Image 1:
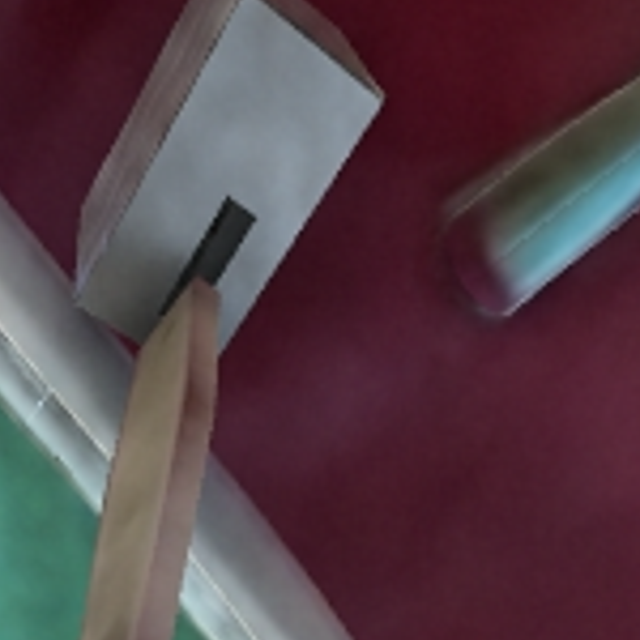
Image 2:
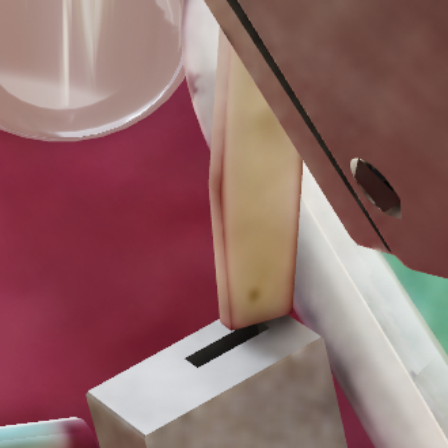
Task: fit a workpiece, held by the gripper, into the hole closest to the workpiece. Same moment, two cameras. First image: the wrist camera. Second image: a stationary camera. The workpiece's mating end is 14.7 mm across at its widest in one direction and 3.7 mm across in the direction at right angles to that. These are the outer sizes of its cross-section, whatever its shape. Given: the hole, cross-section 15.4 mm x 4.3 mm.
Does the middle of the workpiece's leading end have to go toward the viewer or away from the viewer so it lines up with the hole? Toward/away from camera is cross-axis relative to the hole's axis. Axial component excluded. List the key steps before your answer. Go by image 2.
Image 2: leading end at (256, 319), hole at (227, 343)
Image 1: leading end at (178, 321), hole at (206, 266)
Let g be the gap along the axis, d the offset away from image 2's camera, and s the offset to the right in image 2
s ≈ 5.9 mm
In image 2 it looks 2.9 mm out along the axis: 0.83 g + 0.55 d = 2.9
In image 1 it looks 5.2 mm out along the axis: 0.3 g + 0.9 d + 0.32 s = 5.2
Solving: g = 1.4 mm, d = 3.2 mm
So: Toward

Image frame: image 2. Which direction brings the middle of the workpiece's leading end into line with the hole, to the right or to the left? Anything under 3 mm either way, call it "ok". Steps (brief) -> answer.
Leading end at (256, 319), hole at (227, 343)
Gap along the axis ≈ 1.3 mm
Pushed straight in, it lands at (257, 325)
Its miss has a component of 33.8 px to the right
Scale that way ≈ 5.76 px/mm
Offset = 33.8 / 5.76 = 5.9 mm
So: Left

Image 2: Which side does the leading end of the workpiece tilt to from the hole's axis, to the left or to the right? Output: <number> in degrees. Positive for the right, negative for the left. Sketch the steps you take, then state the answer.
Leading end at (256, 319)
30 mm back along its center line: (258, 160)
If it were straight, that would be at (222, 174)
The difference has a component of 38.4 px to the right
At about 5.91 px/mm, that's 38.4 / 5.91 = 6.5 mm
Its tail end leans asin(6.5 / 30) = 13° that way, so its leading end points to the left
So: -13

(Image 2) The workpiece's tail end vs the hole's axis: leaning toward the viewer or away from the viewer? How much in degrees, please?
6° away

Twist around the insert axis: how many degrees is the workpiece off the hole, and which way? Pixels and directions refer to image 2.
3°, clockwise

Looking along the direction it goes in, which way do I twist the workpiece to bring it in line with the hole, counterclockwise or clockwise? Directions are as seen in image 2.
Twist it 3° counterclockwise.

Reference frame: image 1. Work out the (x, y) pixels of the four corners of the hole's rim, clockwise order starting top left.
(227, 195), (257, 217), (186, 332), (158, 313)

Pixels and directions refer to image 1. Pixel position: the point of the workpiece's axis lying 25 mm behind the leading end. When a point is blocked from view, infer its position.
(156, 447)

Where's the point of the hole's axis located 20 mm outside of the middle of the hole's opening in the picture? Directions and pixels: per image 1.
(215, 328)

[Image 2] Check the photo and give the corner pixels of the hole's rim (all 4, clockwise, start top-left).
(184, 358), (255, 318), (269, 328), (197, 368)

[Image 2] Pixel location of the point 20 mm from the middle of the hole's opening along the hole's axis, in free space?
(204, 247)

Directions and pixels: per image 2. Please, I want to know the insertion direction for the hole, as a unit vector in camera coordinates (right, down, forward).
[0.21, 0.84, 0.50]

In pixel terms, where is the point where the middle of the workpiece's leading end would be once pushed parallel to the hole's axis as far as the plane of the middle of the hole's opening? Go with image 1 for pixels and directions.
(178, 317)

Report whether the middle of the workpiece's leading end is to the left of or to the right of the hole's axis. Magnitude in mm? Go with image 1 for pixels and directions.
4.2 mm left

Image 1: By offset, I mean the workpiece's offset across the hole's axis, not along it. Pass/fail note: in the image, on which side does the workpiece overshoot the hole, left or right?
Left
